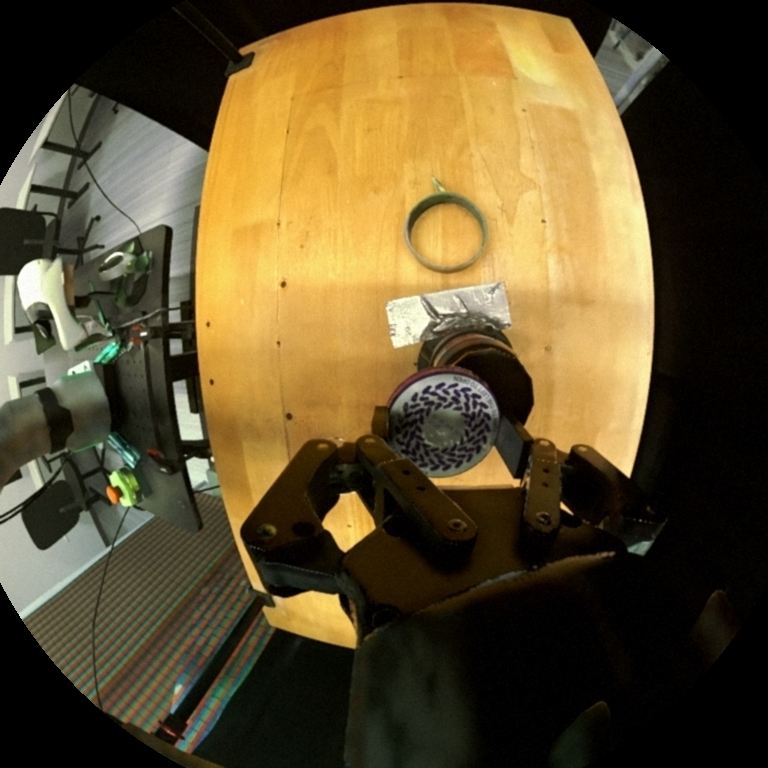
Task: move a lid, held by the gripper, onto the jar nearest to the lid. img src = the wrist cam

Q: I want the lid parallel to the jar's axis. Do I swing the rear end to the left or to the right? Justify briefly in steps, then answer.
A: Leading end at (441,422)
10 mm back along its center line: (444,430)
If it were straight, that would be at (441,428)
The difference has a component of 2.4 px to the right
At about 1.85 px/mm, that's 2.4 / 1.85 = 1.3 mm
Its rear end leans asin(1.3 / 10) = 7° that way, so its leading end points to the left
So: left
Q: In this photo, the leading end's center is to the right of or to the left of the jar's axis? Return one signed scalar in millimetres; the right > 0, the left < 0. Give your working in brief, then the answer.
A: Leading end at (441,422), jar at (487,399)
Gap along the axis ≈ 13.8 mm
Pushed straight on, it lands at (441,415)
Its miss has a component of 48.5 px to the left
Scale that way ≈ 1.64 px/mm
Offset = 48.5 / 1.64 = 29.6 mm
So: -29.6
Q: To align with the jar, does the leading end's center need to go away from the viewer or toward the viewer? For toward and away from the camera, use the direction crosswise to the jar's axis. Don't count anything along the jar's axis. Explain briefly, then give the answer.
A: Leading end at (441,422), jar at (487,399)
Gap along the axis ≈ 13.8 mm
Pushed straight on, it lands at (441,415)
Its miss has a component of 3.6 px away from the viewer
Scale that way ≈ 1.58 px/mm
Offset = 3.6 / 1.58 = 2.3 mm
So: toward
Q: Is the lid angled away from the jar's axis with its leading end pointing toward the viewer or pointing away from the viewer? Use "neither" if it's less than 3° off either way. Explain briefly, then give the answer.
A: Leading end at (441,422)
10 mm back along its center line: (444,430)
If it were straight, that would be at (441,428)
The difference has a component of 2.7 px away from the viewer
At about 1.75 px/mm, that's 2.7 / 1.75 = 1.5 mm
Its rear end leans asin(1.5 / 10) = 9° that way, so its leading end points toward the viewer
So: toward
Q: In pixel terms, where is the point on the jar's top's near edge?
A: (475,351)
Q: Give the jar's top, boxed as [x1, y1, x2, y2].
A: [438, 349, 534, 445]
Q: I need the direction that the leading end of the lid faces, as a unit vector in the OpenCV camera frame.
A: [0.02, -0.30, 0.95]
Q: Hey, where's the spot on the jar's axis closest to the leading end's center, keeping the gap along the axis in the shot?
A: (491,405)
